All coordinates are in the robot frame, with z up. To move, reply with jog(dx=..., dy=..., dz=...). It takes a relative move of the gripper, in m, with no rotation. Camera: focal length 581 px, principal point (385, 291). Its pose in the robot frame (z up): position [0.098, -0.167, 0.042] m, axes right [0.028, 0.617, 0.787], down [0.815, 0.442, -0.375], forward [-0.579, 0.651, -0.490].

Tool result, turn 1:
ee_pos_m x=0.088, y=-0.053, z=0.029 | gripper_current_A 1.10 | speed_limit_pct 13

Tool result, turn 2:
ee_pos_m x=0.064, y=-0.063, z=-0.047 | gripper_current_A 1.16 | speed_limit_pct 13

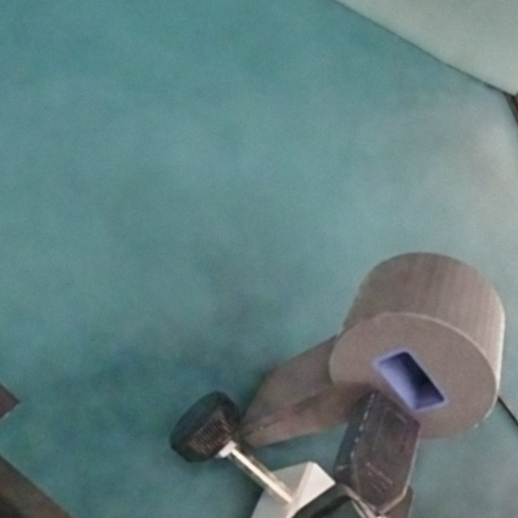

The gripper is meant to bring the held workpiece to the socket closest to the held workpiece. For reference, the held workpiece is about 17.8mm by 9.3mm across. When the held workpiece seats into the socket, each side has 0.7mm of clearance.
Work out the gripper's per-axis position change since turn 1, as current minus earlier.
x=-0.024, y=-0.010, z=-0.076

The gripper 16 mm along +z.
jog(dx=0.000, dy=0.000, dz=0.016)

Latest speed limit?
13%

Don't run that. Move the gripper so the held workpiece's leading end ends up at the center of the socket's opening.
jog(dx=-0.004, dy=-0.004, dz=0.010)
